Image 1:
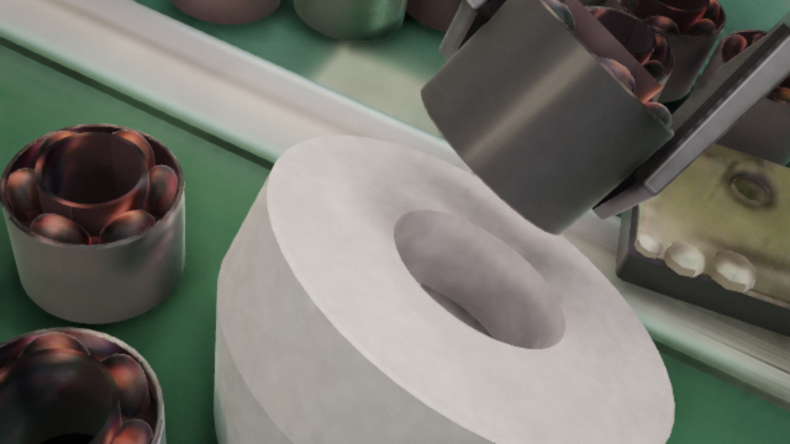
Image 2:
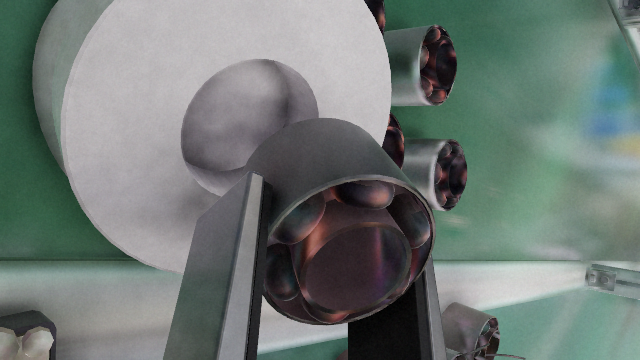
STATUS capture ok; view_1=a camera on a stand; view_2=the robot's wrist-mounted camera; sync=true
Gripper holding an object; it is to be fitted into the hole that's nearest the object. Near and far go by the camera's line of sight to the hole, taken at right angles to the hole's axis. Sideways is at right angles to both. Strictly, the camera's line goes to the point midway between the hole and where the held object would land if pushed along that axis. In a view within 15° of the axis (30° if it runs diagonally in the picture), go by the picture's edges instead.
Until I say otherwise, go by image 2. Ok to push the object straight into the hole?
Not yet. Swing the object's tail end 12° up in the image and 8° farther from the camera, pivoting on its leading end. Move the object 0.5 mm up in the image and 13.9 mm closer to the camera. Then push it straight in.
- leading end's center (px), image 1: (492, 160)
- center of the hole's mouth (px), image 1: (481, 275)
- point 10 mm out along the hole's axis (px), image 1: (505, 242)
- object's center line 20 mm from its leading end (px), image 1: (558, 97)
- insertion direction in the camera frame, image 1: [-0.49, 0.75, 0.45]
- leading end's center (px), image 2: (314, 188)
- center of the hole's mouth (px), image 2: (254, 133)
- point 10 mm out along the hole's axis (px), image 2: (268, 145)
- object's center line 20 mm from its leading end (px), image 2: (335, 228)
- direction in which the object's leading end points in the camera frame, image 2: [-0.28, -0.50, 0.82]
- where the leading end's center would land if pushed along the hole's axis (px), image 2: (281, 158)
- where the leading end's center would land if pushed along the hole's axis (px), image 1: (441, 234)
